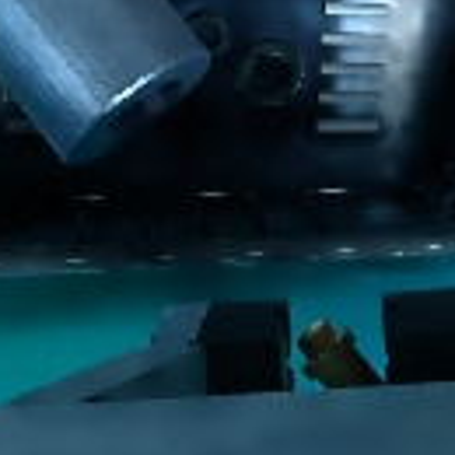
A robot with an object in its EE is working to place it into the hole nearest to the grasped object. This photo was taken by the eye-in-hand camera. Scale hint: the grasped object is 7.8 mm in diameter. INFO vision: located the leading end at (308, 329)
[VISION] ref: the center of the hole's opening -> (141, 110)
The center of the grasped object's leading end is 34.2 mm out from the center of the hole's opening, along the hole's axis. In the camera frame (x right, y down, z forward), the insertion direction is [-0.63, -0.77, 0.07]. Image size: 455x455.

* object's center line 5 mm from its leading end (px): (334, 360)
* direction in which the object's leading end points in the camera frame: [-0.64, -0.77, 0.03]
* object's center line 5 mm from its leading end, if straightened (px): (333, 361)
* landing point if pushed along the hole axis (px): (142, 119)
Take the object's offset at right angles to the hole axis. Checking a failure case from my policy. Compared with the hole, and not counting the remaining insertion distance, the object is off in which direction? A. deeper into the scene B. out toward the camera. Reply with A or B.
A
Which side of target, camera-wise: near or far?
Far.
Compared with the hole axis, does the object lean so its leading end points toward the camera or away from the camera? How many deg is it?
2 degrees toward
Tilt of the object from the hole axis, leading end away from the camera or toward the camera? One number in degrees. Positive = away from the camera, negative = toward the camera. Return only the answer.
-2
